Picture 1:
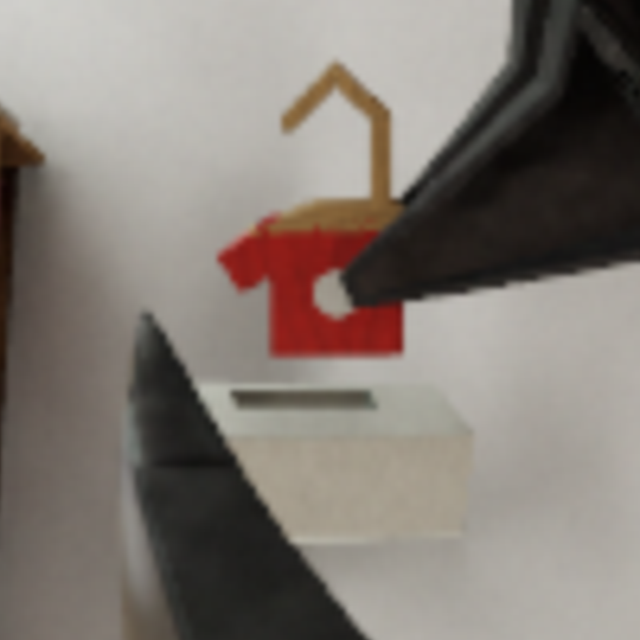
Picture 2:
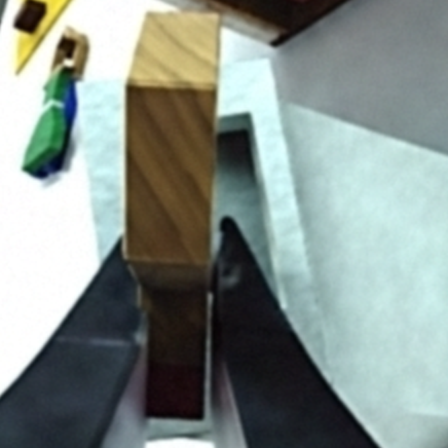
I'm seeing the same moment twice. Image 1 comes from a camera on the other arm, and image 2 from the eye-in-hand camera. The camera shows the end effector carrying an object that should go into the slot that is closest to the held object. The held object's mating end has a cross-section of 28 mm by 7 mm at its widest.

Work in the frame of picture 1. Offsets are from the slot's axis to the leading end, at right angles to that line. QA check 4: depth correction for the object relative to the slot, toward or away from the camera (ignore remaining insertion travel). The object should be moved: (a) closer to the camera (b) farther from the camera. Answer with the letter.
b
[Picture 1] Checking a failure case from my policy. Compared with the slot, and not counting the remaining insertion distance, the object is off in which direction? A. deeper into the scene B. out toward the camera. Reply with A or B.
B
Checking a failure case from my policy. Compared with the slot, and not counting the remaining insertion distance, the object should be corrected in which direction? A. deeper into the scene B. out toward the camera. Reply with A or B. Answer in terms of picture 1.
A
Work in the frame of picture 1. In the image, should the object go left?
Yes
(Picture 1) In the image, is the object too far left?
No
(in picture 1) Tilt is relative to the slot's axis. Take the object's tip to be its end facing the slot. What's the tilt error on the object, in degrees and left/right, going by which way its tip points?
5° right
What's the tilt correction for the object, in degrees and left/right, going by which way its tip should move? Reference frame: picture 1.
5° left
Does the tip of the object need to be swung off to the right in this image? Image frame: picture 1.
No.
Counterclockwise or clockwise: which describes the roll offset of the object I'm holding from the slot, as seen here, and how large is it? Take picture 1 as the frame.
Clockwise, 12°.
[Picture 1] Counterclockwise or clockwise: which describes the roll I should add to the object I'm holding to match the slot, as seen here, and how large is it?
Counterclockwise, 12°.
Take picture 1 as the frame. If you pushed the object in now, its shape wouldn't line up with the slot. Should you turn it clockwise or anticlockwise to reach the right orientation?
Turn it anticlockwise.
